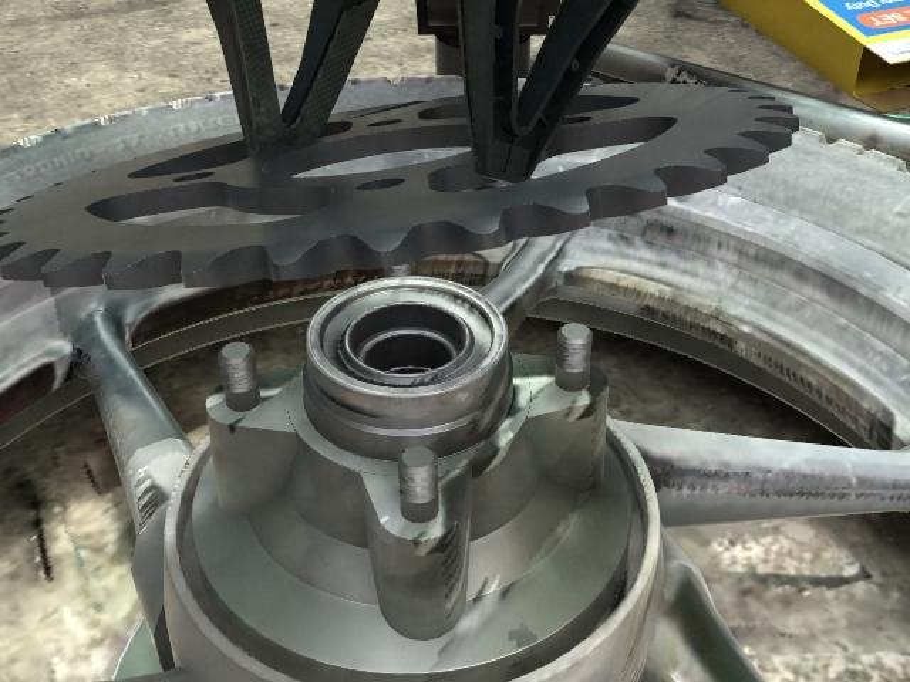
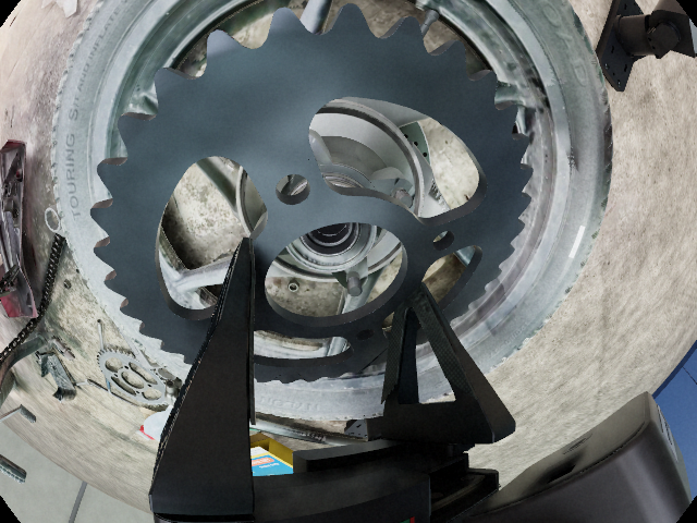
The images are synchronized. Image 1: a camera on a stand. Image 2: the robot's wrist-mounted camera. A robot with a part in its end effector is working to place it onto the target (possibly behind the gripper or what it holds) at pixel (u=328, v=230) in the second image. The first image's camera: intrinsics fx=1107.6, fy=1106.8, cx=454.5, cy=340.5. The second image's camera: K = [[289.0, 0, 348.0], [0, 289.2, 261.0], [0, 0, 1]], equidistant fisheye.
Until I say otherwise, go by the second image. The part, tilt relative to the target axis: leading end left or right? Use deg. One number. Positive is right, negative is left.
-12
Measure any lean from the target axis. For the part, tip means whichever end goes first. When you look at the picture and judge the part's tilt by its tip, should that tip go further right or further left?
The tip should go further right.
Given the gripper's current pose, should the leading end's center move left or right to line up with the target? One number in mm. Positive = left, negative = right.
3
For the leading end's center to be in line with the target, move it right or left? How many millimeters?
left, 3 mm
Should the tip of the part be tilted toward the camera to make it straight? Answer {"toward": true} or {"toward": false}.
{"toward": false}
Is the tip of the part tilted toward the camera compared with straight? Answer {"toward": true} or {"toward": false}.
{"toward": true}
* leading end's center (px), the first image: [386, 172]
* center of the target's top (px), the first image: [406, 331]
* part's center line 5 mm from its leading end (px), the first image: [383, 152]
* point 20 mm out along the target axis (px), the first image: [404, 270]
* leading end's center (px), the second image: [335, 273]
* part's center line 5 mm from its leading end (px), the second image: [338, 281]
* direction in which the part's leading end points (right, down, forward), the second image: [-0.25, -0.67, 0.70]
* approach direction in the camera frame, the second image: [-0.05, -0.47, 0.88]
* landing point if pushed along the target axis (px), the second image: [334, 229]
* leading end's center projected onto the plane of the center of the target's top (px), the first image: [394, 331]
